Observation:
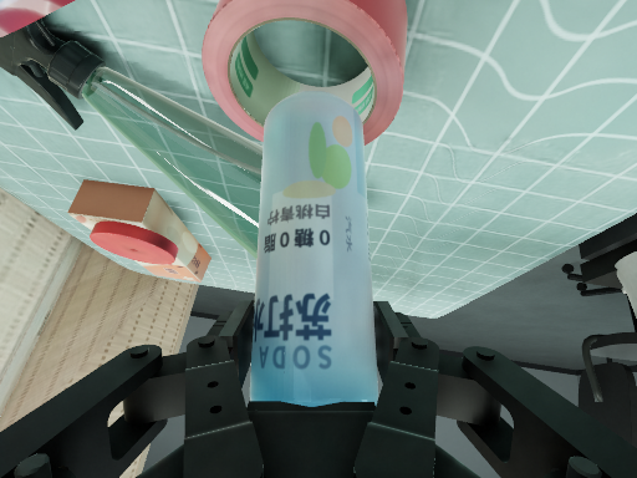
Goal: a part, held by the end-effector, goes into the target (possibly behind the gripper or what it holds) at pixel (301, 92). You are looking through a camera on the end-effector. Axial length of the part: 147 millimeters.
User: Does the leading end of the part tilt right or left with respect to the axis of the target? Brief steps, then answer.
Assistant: Leading end at [313, 119]
50 mm back along its center line: [313, 204]
If it were straight, that would be at [297, 199]
The difference has a component of 17.6 px right
At about 2.09 px/mm, that's 17.6 / 2.09 = 8.4 mm
Its tail end leans asin(8.4 / 50) = 10° that way, so its leading end points left
Answer: Left

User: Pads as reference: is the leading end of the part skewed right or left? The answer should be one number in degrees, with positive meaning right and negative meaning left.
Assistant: -1

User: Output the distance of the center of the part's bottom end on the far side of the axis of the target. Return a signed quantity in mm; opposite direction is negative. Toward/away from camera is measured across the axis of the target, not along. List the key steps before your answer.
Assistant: Leading end at [313, 119], target at [301, 92]
Gap along the axis ≈ 6.1 mm
Pushed straight in, it lands at [315, 110]
Its miss has a component of 13.5 px away from the camera
Scale that way ≈ 1.45 px/mm
Offset = 13.5 / 1.45 = 9.3 mm
Answer: 9.3

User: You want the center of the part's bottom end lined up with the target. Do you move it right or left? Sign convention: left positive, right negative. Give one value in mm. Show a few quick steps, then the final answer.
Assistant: Leading end at [313, 119], target at [301, 92]
Gap along the axis ≈ 6.1 mm
Pushed straight in, it lands at [315, 110]
Its miss has a component of 16.9 px right
Scale that way ≈ 1.91 px/mm
Offset = 16.9 / 1.91 = 8.8 mm
Answer: 8.8

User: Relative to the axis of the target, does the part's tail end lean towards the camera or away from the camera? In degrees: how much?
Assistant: Away, 4 degrees

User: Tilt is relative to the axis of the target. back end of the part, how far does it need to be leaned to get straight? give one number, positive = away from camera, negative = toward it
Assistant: -4°
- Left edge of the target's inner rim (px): [229, 73]
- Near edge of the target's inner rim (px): [314, 23]
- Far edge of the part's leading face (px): [307, 143]
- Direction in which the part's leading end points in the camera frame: [-0.01, -0.95, 0.32]
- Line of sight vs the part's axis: 52 degrees
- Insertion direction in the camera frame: [0.15, -0.90, 0.41]
